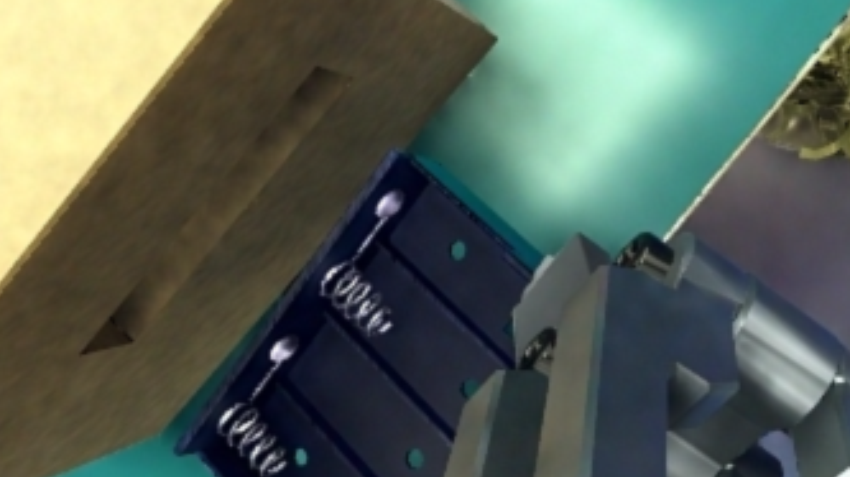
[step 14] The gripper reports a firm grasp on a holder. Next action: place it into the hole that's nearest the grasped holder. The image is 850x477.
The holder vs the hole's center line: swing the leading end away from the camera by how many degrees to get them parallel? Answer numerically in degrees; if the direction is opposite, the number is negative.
-13

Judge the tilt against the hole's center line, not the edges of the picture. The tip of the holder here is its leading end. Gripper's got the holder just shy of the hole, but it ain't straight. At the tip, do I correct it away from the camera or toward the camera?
Toward

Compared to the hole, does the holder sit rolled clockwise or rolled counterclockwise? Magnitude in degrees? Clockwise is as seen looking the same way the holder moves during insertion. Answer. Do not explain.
Counterclockwise, 2 degrees

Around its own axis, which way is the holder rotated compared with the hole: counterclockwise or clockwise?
Counterclockwise

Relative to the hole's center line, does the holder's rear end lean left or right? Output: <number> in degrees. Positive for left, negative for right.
1

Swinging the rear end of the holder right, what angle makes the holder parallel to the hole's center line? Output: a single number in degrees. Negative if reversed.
1

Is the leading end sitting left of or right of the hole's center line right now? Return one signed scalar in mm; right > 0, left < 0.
-0.3

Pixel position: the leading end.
[302, 302]

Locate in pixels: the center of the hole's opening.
[217, 215]

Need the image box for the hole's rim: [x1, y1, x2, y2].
[77, 65, 354, 356]

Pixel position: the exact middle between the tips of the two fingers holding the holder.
[440, 418]

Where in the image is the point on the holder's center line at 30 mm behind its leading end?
[423, 430]

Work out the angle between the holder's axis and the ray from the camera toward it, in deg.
64 degrees

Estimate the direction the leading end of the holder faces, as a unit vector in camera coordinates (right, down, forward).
[-0.68, -0.62, 0.39]

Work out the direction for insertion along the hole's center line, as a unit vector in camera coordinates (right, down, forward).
[-0.71, -0.68, 0.17]

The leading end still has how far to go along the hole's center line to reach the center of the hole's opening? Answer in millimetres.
21.1 mm

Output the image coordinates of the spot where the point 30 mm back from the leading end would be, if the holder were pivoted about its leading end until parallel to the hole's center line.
[431, 433]

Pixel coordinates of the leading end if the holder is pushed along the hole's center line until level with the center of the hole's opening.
[215, 215]
